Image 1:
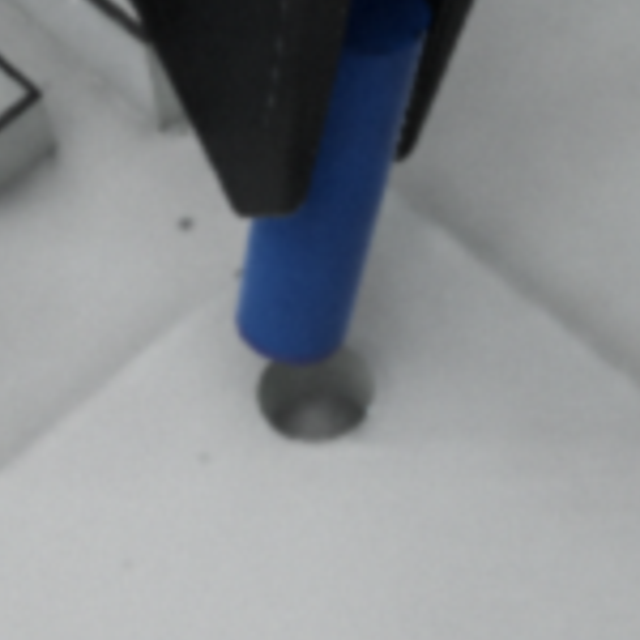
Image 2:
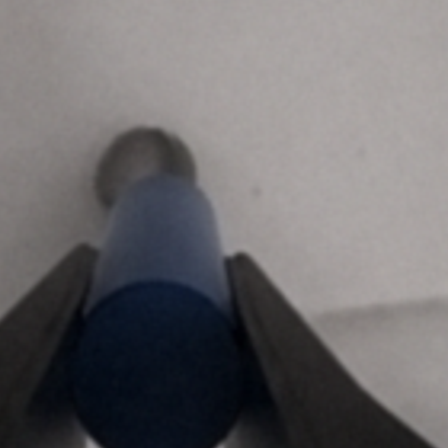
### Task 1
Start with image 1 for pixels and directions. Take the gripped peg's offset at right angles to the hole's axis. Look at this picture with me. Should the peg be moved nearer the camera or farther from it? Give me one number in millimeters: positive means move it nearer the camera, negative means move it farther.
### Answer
+3.7 mm

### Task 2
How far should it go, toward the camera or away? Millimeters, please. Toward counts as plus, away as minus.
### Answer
+3.7 mm

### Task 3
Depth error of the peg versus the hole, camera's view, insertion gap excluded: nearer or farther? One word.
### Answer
farther

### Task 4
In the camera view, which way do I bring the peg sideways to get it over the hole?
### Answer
To the right

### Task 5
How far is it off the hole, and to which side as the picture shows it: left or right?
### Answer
2.6 mm to the left

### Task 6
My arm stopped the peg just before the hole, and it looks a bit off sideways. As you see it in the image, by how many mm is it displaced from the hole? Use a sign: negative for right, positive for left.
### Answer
+2.6 mm

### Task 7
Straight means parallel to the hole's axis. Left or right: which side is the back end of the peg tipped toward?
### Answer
Right

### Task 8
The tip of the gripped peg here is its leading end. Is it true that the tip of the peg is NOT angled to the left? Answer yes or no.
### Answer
no

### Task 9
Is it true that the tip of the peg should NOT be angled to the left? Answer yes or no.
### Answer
yes

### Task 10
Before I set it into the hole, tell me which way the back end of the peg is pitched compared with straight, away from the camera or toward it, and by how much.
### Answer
Away from the camera by 8.5°

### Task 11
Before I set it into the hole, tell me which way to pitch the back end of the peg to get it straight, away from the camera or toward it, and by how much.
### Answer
Toward the camera by 8.5°

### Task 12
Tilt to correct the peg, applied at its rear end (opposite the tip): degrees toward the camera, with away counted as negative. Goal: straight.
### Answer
8.5°
